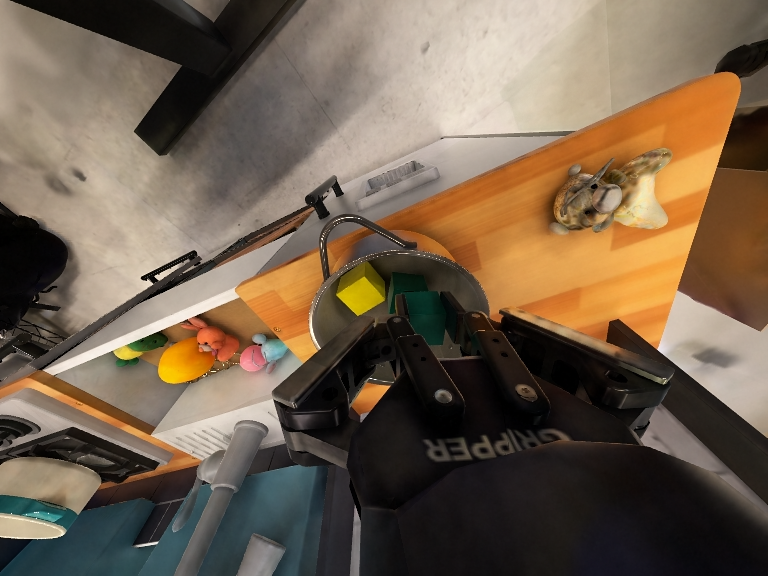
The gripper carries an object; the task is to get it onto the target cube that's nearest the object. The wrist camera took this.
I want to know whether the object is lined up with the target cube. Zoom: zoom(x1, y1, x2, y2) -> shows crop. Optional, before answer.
zoom(340, 250, 450, 360)
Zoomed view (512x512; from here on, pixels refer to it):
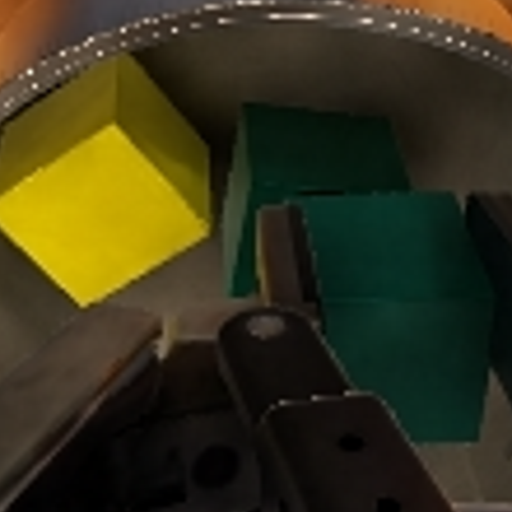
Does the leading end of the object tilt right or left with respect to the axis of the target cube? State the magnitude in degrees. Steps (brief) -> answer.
Leading end at [362, 263]
20 mm back along its center line: [383, 337]
If it were straight, that would be at [380, 341]
The difference has a component of 3.9 px right
At about 6.37 px/mm, that's 3.9 / 6.37 = 0.6 mm
Its rear end leans asin(0.6 / 20) = 2° that way, so its leading end points left
Final answer: 2° left
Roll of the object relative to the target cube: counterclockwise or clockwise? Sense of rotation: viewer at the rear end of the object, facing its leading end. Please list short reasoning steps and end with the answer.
Across its leading end, its midline runs from [278, 267] to [445, 260]
Matched to the target cube, that would run from [279, 256] to [443, 271]
So it's rolled about 9° counterclockwise
Final answer: counterclockwise
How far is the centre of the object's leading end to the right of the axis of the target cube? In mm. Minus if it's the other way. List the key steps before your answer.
Leading end at [362, 263], target cube at [318, 259]
Gap along the axis ≈ 4.4 mm
Pushed straight on, it lands at [358, 248]
Its miss has a component of 41.2 px right
Scale that way ≈ 5.64 px/mm
Offset = 41.2 / 5.64 = 7.3 mm
Final answer: 7.3
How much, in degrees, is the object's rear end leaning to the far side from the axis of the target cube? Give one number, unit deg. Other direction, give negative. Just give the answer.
-2
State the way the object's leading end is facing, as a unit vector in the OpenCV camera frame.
[-0.04, -0.51, 0.86]
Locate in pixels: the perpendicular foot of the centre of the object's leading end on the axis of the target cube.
[321, 274]
